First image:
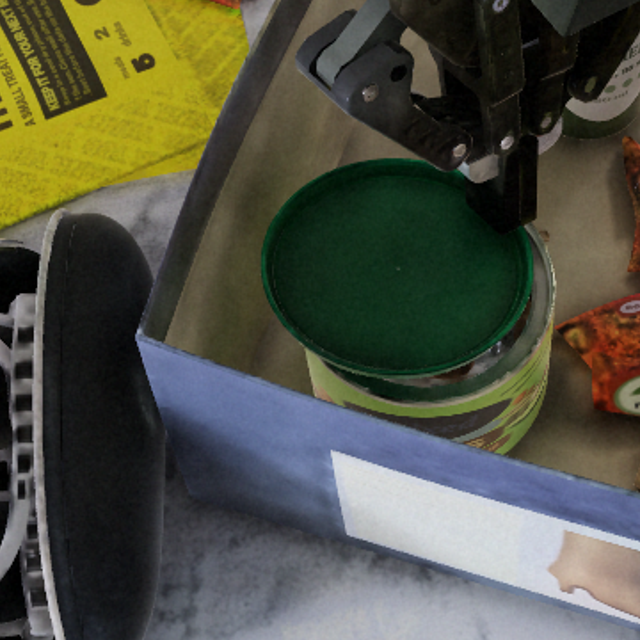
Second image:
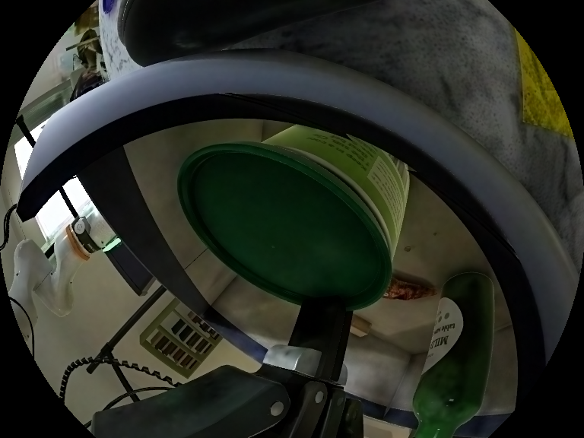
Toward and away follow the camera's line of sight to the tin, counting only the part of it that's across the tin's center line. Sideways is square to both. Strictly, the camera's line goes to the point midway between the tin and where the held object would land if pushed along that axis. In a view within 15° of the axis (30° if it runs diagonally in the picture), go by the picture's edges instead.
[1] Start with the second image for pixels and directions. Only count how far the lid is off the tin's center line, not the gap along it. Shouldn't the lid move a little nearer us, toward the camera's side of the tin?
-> No

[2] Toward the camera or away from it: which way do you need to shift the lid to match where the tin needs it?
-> Away

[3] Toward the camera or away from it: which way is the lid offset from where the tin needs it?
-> Toward

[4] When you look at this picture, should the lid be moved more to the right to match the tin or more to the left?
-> right

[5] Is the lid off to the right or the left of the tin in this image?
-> The left

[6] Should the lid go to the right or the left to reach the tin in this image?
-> The right

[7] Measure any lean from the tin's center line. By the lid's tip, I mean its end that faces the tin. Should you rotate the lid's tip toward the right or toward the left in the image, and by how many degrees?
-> Toward the right, 8°

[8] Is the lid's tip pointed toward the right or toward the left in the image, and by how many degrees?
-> Toward the left, 8°
